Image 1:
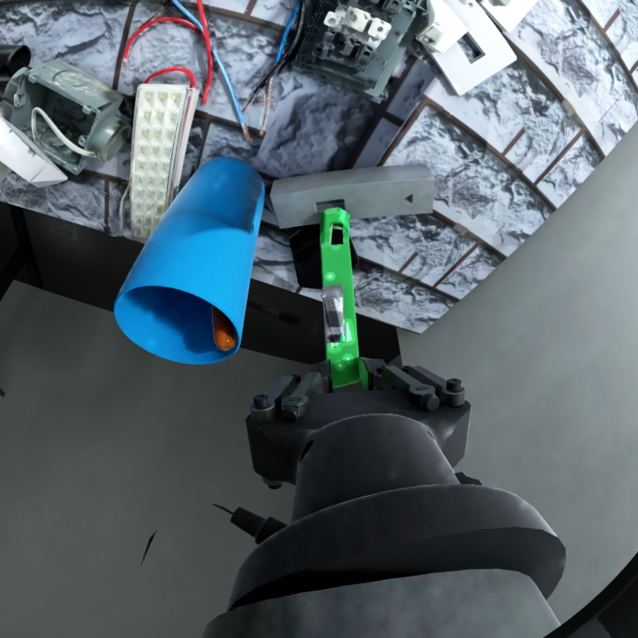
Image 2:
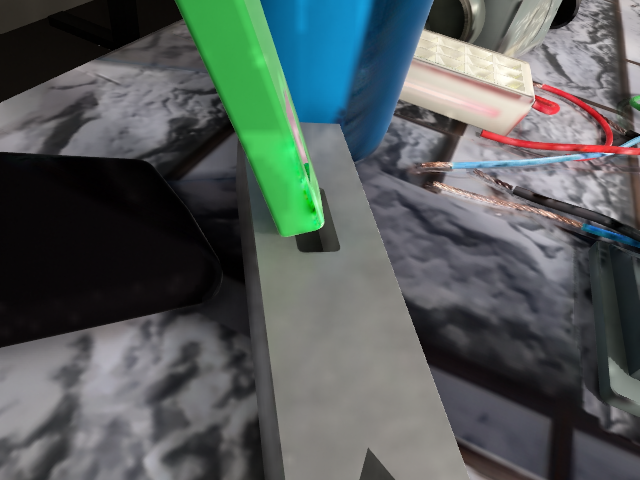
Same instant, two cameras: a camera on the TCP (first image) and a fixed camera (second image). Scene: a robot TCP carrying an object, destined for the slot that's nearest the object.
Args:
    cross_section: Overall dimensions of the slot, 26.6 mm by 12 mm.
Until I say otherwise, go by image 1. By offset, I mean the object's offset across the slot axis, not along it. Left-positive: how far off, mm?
-3.5 mm

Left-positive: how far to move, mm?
3.5 mm

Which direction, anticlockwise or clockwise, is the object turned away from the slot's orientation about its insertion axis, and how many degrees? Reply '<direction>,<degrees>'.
clockwise,6

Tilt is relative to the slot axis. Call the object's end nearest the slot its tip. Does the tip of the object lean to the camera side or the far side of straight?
It leans to the camera side, by 23°.

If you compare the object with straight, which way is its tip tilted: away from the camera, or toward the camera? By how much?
Toward the camera, 23 degrees

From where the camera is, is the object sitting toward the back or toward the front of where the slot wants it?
back

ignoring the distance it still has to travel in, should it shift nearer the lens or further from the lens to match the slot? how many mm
nearer the lens, 2.5 mm

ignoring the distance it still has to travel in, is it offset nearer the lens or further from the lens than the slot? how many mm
further from the lens, 2.5 mm
